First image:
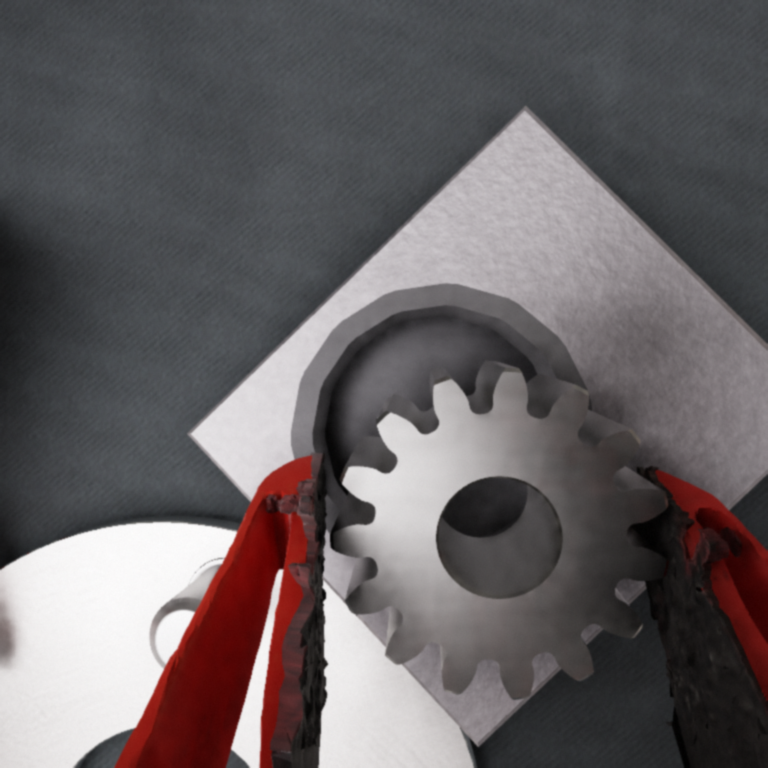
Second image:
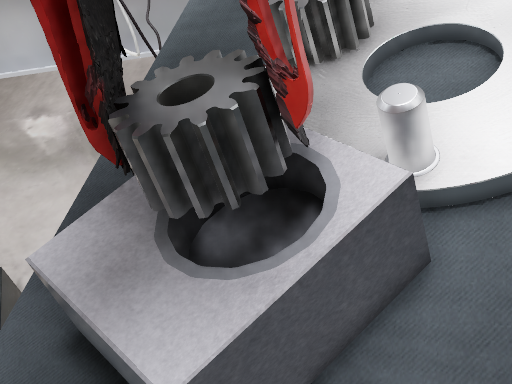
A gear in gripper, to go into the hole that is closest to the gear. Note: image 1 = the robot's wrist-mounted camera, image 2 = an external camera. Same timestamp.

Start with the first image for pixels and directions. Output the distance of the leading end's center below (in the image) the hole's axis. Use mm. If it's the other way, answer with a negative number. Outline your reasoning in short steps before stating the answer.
Leading end at [480, 491], hole at [440, 434]
Gap along the axis ≈ 6.3 mm
Pushed straight in, it lands at [477, 486]
Its miss has a component of 52.4 px down in the image
Scale that way ≈ 5.84 px/mm
Offset = 52.4 / 5.84 = 9.0 mm
Answer: +9.0
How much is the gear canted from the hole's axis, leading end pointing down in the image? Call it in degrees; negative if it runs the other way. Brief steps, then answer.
Leading end at [480, 491]
20 mm back along its center line: [494, 525]
If it were straight, that would be at [493, 510]
The difference has a component of 15.2 px down in the image
At about 7.57 px/mm, that's 15.2 / 7.57 = 2.0 mm
Its back end leans asin(2.0 / 20) = 6° that way, so its leading end points up in the image
Answer: -6
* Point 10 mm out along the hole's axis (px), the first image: [442, 436]
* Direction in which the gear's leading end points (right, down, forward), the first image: [0.05, -0.07, 1.00]
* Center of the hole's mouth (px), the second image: [244, 204]
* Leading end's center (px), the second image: [218, 170]
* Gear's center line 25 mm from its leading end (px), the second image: [186, 91]
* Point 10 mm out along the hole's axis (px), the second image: [233, 177]
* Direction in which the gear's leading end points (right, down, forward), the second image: [0.29, 0.78, 0.55]
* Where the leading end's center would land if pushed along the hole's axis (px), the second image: [225, 186]
